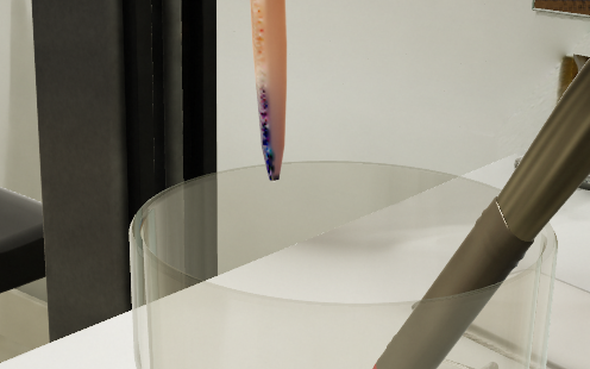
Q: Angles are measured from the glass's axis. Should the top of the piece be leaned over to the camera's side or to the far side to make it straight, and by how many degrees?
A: To the camera's side, 4 degrees.
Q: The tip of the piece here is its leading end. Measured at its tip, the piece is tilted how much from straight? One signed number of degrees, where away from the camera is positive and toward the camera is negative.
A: -4°
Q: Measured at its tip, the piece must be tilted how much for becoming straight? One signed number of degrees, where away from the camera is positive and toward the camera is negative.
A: +4°
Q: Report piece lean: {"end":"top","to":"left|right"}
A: {"end":"top","to":"left"}
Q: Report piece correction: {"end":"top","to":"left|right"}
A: {"end":"top","to":"right"}
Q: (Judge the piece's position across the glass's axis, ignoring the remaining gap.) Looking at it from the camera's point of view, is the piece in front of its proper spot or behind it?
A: behind
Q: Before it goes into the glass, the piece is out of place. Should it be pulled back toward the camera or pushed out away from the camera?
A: Pulled back
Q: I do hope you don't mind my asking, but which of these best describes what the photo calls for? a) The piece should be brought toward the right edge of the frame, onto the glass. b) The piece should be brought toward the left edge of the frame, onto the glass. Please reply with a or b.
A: a
